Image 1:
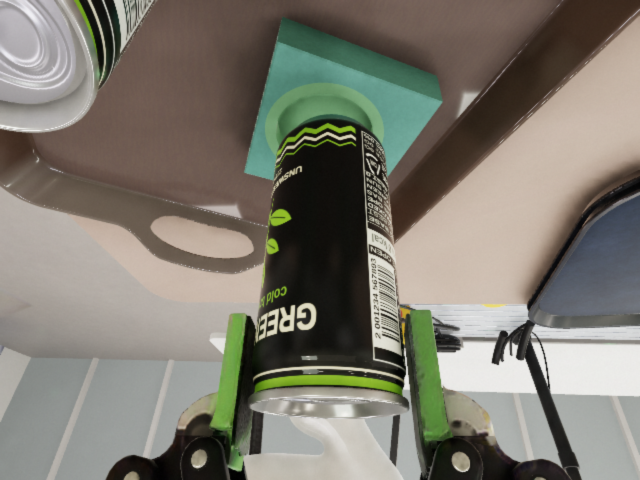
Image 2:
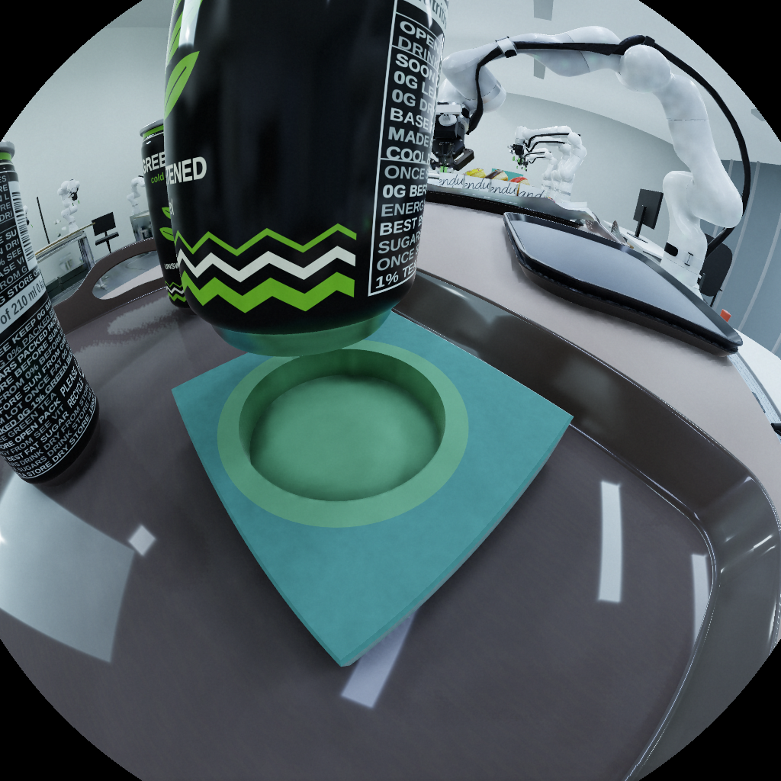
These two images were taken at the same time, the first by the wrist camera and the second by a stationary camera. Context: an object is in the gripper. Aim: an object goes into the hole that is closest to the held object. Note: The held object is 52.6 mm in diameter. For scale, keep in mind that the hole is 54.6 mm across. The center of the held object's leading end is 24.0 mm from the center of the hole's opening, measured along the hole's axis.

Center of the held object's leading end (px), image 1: [330, 148]
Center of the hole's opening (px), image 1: [324, 136]
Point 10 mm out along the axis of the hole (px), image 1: [323, 148]
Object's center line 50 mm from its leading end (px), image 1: [329, 232]
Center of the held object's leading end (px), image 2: [301, 306]
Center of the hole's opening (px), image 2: [340, 407]
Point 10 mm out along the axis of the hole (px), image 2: [338, 378]
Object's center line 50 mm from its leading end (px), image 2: [301, 91]
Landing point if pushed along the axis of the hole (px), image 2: [310, 382]
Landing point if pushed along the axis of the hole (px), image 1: [332, 117]

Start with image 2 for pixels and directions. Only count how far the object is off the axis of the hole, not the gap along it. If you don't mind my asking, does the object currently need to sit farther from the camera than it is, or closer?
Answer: closer

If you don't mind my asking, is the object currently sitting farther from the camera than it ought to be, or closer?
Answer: farther

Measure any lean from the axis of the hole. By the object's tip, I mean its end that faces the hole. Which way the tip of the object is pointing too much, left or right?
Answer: It points too much to the left.

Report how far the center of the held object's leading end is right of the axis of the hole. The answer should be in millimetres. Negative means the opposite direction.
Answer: -7.3

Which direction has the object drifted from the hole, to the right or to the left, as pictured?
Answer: It has drifted to the left.
